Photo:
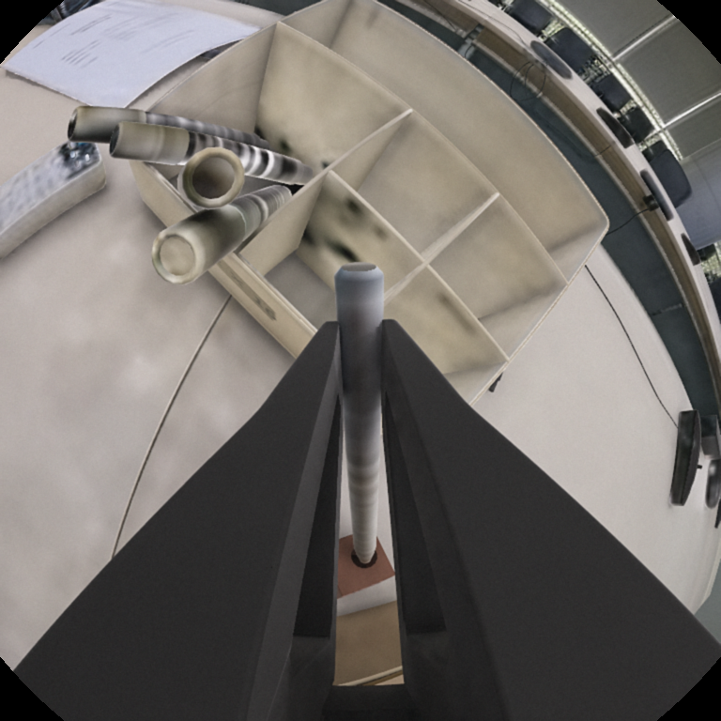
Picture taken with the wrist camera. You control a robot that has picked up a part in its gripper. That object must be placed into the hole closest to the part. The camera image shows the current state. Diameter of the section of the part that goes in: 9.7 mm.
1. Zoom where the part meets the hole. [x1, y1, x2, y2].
[340, 510, 440, 610]
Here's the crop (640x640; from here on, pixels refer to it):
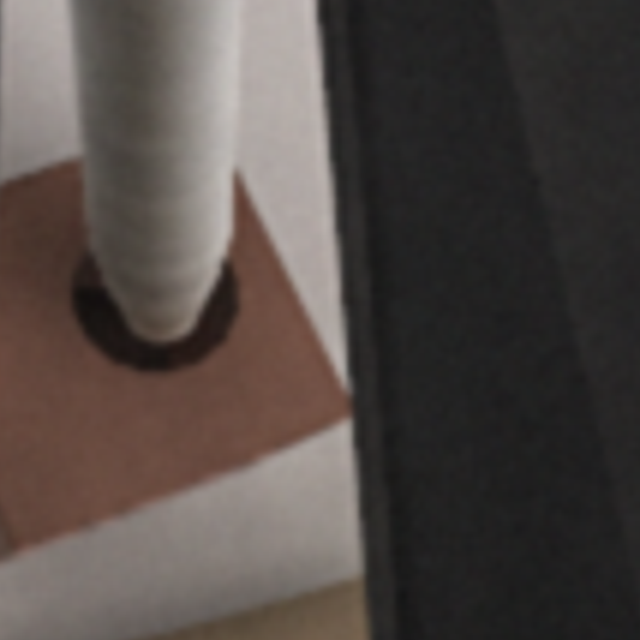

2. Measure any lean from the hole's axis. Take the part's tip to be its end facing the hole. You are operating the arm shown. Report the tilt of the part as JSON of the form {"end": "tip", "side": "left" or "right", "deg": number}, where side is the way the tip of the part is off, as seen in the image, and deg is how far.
{"end": "tip", "side": "right", "deg": 10}

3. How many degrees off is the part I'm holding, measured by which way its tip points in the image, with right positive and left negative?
10°

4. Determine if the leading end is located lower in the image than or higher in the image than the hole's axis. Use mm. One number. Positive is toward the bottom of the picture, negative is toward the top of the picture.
+1.9

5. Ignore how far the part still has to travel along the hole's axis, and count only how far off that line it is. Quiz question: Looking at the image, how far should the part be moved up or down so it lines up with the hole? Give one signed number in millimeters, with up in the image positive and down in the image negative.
+1.9 mm

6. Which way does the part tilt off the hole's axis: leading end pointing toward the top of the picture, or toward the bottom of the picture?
Down

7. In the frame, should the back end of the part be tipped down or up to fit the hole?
down
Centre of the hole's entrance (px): (155, 294)
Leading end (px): (161, 313)
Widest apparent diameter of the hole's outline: 169 px
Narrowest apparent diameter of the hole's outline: 155 px
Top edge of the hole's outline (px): (155, 215)
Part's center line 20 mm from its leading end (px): (159, 208)
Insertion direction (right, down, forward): [-0.17, 0.71, 0.68]
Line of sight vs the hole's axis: 15 deg
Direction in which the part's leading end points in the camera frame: [0.02, 0.84, 0.54]
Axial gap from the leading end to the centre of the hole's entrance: 1.5 mm
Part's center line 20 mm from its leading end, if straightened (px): (215, 261)
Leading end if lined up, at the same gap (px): (159, 290)
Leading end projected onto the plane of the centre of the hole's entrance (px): (157, 316)
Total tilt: 15 deg
